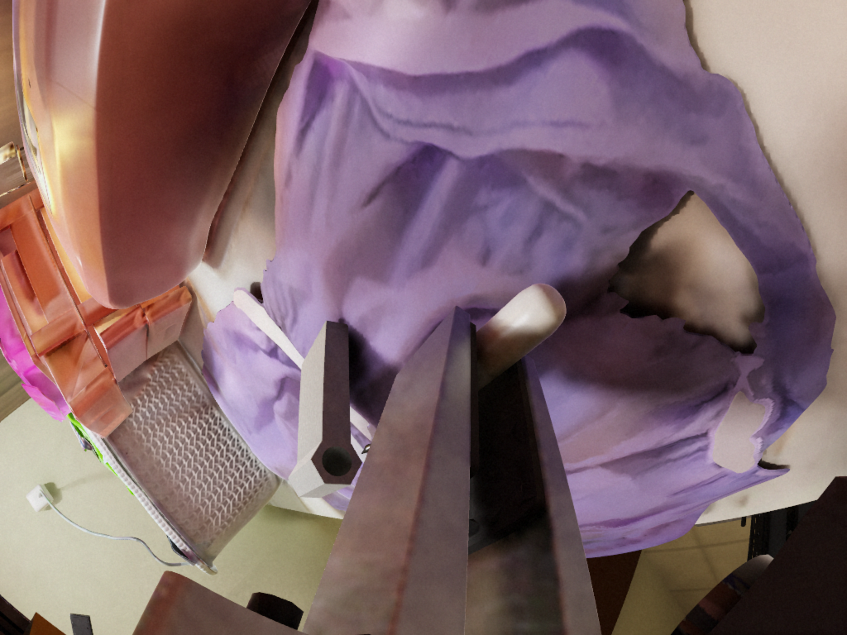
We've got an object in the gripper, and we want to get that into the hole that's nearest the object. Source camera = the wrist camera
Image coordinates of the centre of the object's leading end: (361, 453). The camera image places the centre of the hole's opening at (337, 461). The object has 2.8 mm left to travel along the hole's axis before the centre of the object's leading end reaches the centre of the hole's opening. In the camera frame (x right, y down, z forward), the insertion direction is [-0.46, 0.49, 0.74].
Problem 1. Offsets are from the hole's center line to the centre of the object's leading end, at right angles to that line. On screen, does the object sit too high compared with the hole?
Yes
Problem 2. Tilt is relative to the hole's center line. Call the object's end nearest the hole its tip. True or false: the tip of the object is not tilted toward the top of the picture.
True
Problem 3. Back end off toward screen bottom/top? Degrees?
Toward screen top, 7°
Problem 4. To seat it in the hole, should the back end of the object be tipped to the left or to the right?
left
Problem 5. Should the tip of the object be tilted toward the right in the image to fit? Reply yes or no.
yes
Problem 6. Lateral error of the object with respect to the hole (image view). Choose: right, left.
Right
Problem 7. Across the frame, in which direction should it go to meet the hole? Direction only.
left
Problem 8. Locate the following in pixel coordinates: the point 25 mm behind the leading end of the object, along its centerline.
(397, 426)
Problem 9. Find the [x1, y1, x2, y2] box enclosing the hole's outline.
[322, 446, 351, 476]
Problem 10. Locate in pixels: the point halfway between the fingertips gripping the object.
(463, 370)
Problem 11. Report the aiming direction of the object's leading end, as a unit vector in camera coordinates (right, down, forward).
[-0.53, 0.57, 0.62]
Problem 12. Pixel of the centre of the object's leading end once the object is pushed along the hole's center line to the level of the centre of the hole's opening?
(358, 455)
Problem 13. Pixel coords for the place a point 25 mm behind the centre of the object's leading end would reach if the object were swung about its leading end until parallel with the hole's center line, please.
(390, 435)
